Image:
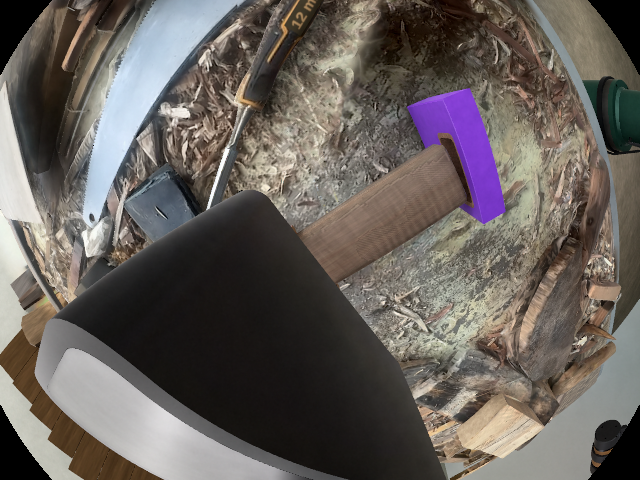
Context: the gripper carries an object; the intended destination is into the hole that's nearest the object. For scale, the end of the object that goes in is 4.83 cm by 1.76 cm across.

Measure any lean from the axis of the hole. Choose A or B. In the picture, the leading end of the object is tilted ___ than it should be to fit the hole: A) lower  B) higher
B

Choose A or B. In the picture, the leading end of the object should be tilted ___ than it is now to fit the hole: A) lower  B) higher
A

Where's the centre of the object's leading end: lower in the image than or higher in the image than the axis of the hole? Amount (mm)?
higher, 0.5 mm

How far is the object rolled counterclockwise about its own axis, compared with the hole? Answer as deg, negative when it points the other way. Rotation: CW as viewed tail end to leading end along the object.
-1

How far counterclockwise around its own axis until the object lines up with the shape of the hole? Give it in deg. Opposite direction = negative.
1

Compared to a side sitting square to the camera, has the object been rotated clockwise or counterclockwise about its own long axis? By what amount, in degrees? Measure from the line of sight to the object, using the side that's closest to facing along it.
clockwise, 25°

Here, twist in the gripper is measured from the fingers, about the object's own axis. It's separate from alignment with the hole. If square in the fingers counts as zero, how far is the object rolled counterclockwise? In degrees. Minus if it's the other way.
-3
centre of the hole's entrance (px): (456, 170)
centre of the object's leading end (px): (452, 171)
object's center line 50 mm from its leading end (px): (398, 207)
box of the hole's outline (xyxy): [438, 137, 472, 204]
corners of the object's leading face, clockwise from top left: (434, 142), (445, 144), (469, 200), (458, 195)
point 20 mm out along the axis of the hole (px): (435, 181)
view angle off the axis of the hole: 67°
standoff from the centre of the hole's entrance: 4.4 mm
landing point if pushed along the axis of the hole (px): (457, 169)
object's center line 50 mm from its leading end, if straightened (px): (394, 200)
